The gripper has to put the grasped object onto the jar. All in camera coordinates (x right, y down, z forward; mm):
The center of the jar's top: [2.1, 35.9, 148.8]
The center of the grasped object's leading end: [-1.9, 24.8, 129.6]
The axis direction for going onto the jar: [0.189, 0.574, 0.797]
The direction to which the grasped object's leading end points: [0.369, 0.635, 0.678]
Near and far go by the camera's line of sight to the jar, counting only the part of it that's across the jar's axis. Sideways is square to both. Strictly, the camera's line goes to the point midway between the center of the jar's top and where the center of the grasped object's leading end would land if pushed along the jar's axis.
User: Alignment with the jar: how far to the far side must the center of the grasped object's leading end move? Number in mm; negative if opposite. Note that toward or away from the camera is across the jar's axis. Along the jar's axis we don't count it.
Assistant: 2.1
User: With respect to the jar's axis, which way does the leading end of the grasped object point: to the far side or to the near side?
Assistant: Near side
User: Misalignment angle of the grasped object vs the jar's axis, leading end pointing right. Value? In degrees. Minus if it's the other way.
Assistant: 7
